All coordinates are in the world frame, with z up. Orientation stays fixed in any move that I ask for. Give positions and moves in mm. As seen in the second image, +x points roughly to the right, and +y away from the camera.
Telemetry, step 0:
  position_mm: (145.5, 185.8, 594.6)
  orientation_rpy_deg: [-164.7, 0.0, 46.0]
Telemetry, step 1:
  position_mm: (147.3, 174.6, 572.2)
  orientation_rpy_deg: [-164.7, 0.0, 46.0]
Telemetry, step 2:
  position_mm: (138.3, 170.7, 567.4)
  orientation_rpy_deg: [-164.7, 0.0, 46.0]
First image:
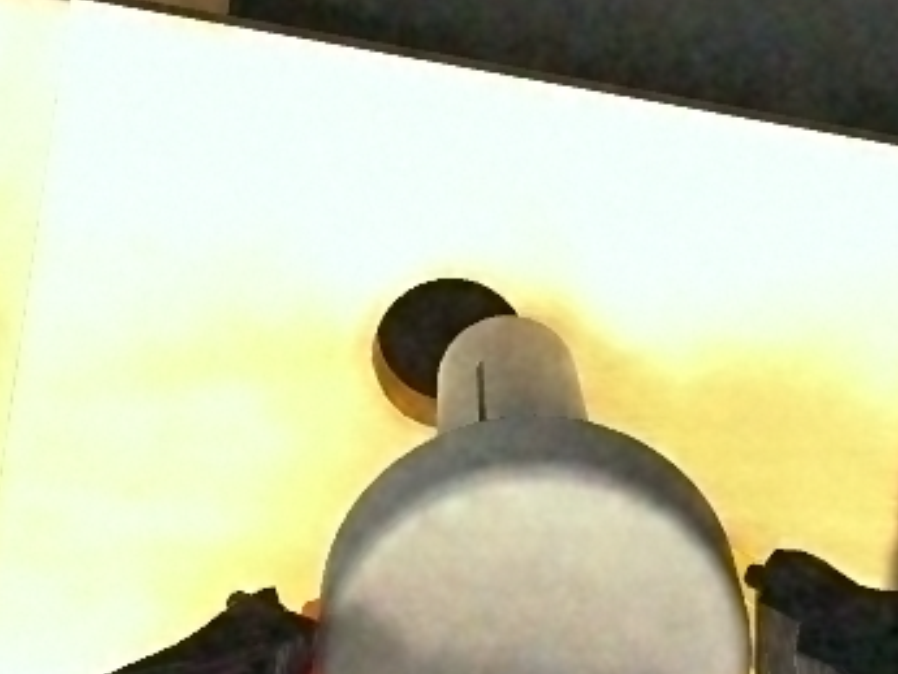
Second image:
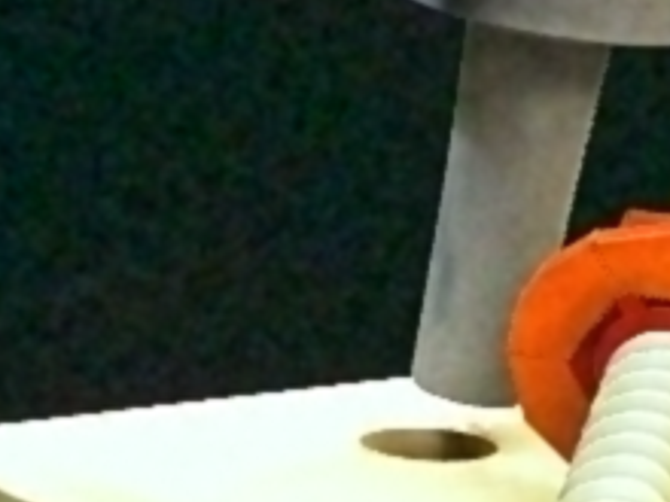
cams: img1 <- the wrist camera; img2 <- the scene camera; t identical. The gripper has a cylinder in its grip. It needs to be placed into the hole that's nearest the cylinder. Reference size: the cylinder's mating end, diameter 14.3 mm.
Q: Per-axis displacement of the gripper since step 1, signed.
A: (-9.0, -3.9, -4.8)
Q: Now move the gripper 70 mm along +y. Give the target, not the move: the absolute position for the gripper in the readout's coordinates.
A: (138.3, 240.7, 567.4)
